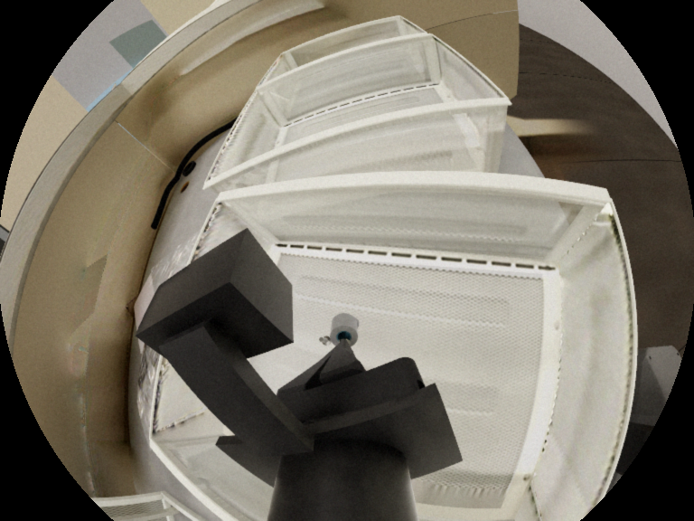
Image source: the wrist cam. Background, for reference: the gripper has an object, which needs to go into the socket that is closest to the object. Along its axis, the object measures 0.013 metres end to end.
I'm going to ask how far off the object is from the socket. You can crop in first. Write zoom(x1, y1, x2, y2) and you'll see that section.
zoom(290, 290, 390, 390)
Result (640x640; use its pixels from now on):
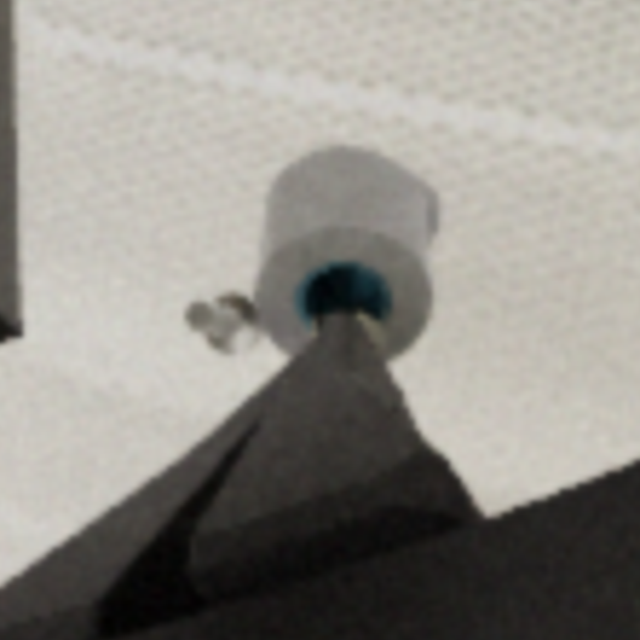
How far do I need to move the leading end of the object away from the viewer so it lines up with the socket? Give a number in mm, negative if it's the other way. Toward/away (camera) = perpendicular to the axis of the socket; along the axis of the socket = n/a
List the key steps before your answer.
Leading end at (348, 329), socket at (343, 302)
Gap along the axis ≈ 2.2 mm
Pushed straight in, it lands at (348, 319)
Its miss has a component of 17.5 px away from the viewer
Scale that way ≈ 6.49 px/mm
Offset = 17.5 / 6.49 = 2.7 mm
So: -2.7
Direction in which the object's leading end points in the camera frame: [0.00, -0.25, 0.97]
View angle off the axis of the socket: 33 degrees
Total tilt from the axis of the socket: 1 degree
